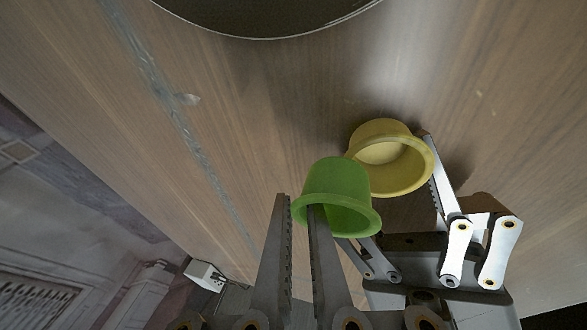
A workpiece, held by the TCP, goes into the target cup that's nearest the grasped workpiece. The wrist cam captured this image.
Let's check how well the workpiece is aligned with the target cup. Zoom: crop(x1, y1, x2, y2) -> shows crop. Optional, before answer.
crop(230, 70, 480, 320)
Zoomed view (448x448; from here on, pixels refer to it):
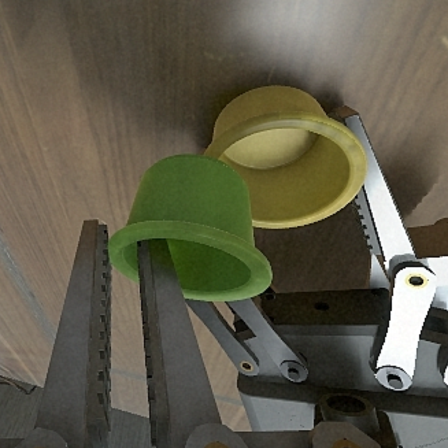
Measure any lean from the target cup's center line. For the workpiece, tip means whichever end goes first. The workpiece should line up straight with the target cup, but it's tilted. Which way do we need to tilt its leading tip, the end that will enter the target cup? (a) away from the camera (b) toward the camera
a
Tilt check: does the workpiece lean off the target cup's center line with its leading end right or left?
right
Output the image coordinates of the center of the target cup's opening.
[276, 181]
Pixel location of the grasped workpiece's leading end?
[192, 185]
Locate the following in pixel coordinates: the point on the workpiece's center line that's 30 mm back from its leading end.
[184, 258]
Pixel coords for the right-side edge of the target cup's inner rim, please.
[351, 179]
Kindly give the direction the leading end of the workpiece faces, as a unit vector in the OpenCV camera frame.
[0.24, -0.76, 0.60]
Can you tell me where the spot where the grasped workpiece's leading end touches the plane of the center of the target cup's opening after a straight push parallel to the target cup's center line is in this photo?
[193, 177]
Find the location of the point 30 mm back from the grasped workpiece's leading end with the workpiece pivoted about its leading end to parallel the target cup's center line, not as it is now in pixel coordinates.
[186, 251]
